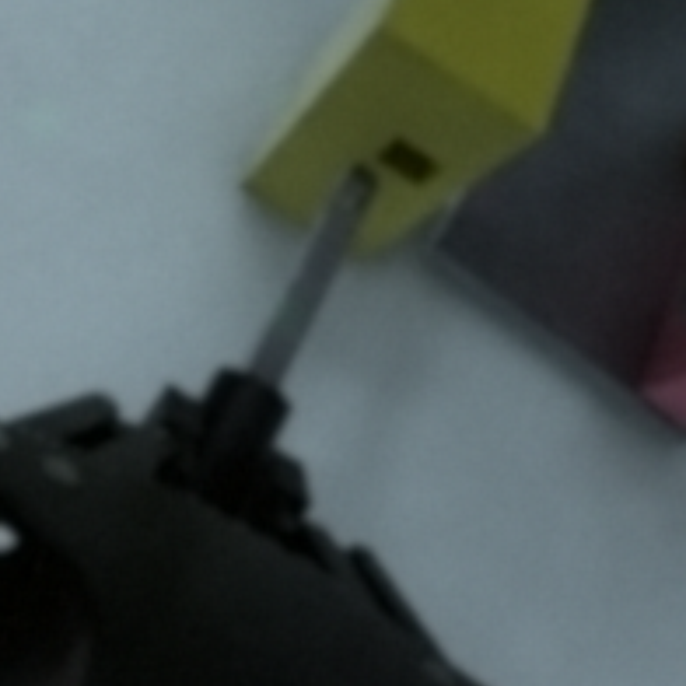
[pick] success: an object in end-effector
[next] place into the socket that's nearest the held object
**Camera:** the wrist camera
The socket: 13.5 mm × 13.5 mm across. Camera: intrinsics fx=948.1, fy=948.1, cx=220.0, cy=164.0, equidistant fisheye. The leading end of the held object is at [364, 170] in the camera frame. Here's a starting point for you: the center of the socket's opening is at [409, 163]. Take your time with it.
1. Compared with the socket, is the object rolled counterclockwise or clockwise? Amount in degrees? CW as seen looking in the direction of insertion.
Can't tell exactly from this view: somewhere between 34 degrees clockwise and 10 degrees counterclockwise. A closer look or another angle would help.
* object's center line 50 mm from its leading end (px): [269, 357]
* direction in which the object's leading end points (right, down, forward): [0.45, -0.75, 0.48]
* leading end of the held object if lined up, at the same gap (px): [397, 187]
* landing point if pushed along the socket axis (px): [376, 145]
